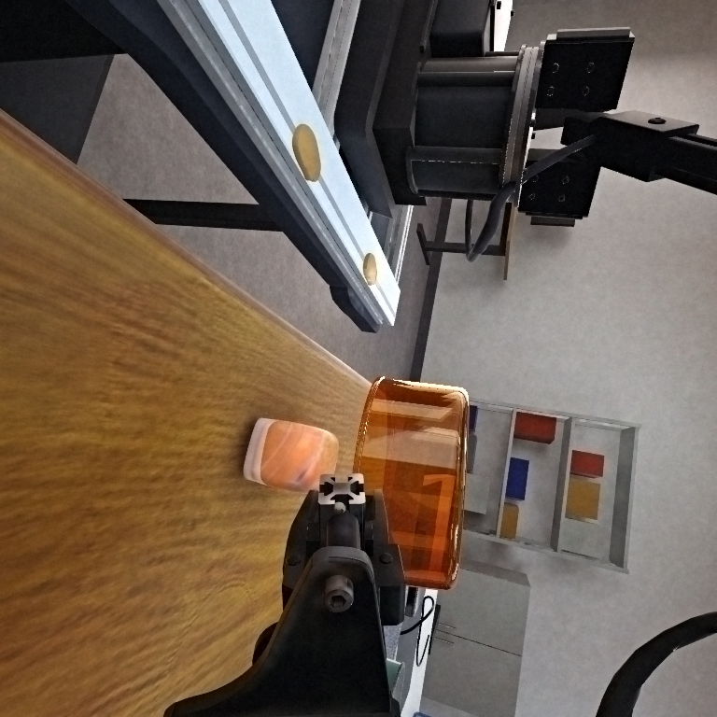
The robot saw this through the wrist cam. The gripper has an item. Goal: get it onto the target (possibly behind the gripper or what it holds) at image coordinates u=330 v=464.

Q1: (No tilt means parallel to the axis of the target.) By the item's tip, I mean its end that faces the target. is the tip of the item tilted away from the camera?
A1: no

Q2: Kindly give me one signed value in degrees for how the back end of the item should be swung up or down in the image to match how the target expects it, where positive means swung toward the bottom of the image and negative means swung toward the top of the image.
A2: +5.1°

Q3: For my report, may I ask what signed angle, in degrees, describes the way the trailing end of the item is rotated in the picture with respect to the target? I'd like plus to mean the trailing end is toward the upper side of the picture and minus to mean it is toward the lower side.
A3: +5.1°

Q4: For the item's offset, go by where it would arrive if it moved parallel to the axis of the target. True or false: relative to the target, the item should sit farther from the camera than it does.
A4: True
